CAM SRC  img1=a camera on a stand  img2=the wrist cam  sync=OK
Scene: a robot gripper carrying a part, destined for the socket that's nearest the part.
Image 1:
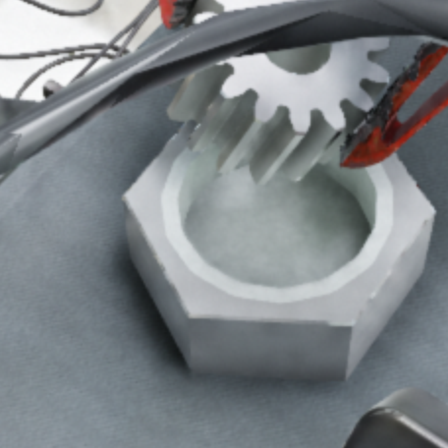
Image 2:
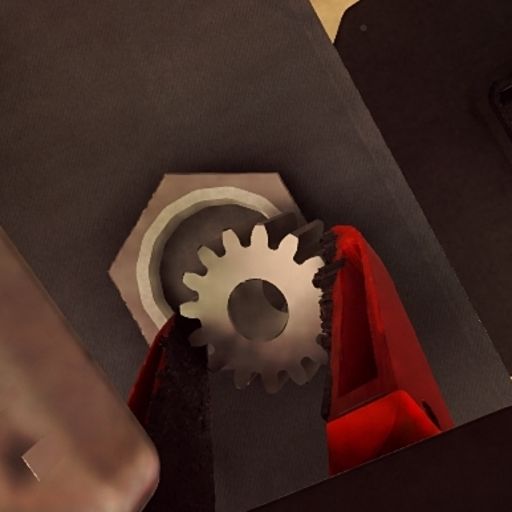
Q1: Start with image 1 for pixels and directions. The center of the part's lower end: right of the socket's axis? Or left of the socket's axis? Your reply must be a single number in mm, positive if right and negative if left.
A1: -5.2
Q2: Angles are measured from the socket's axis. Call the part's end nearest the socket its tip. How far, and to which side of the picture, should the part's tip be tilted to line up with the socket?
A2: 19° to the right
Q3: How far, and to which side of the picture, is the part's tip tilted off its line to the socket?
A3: 19° to the left
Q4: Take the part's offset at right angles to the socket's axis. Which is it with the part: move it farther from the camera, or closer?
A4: Move it closer to the camera, 20.1 mm.
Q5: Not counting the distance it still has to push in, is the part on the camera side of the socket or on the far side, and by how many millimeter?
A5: On the far side, 20.1 mm.
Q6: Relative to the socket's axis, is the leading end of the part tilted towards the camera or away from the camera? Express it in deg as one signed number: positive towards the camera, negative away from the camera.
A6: -9
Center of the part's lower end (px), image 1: [255, 97]
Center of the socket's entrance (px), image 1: [276, 202]
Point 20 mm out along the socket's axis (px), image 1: [278, 148]
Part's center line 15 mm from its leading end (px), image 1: [278, 64]
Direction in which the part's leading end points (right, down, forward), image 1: [-0.24, 0.34, 0.91]
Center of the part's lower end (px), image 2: [288, 286]
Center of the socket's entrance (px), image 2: [221, 270]
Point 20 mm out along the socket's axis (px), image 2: [211, 269]
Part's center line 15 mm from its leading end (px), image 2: [271, 299]
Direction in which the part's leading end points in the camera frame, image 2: [0.27, -0.13, 0.95]
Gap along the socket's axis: 11.2 mm
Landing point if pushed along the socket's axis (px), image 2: [288, 285]
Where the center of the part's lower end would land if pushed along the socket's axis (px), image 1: [254, 128]
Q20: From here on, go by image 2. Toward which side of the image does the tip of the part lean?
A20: Right
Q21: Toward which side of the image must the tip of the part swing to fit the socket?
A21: Left
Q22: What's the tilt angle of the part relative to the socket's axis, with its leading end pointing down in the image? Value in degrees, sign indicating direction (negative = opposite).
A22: -12
